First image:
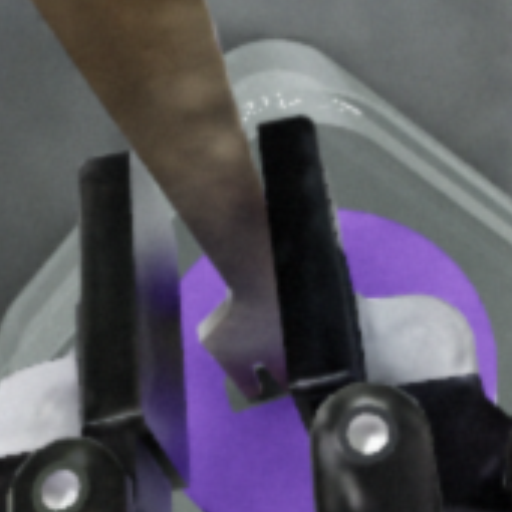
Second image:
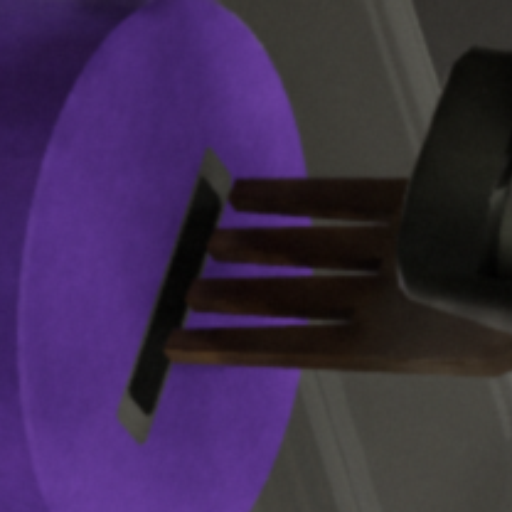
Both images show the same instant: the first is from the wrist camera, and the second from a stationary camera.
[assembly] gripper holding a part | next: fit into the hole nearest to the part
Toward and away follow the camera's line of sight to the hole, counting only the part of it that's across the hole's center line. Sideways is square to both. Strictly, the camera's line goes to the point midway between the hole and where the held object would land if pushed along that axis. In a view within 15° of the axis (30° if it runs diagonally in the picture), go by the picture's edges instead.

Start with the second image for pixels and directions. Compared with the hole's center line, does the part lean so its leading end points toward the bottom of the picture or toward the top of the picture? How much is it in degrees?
2.8° down
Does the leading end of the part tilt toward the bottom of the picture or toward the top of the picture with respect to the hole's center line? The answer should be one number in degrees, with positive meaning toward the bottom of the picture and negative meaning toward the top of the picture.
2.8
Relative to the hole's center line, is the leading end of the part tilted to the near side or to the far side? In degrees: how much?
5.4° to the far side
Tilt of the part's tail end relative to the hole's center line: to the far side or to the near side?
near side
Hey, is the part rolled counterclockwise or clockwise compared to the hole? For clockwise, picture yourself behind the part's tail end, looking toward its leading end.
clockwise
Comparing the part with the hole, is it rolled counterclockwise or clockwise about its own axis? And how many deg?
7.4° clockwise
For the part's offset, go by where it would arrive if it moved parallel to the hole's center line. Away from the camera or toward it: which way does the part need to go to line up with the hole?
away
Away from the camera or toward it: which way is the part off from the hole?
toward
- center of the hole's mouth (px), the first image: (315, 366)
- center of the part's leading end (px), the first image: (308, 379)
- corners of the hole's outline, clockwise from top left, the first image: (239, 374), (381, 328), (391, 359), (248, 404)
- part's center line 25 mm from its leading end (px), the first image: (292, 345)
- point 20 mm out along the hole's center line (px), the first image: (300, 329)
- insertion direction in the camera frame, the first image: [0.17, 0.43, 0.89]
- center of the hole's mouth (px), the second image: (175, 296)
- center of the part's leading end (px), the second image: (202, 269)
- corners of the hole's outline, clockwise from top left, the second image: (201, 173), (223, 201), (149, 420), (127, 393)
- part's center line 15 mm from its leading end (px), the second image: (314, 272)
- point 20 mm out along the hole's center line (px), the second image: (331, 309)
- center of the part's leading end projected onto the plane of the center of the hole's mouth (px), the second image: (167, 266)
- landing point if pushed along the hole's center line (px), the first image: (312, 386)
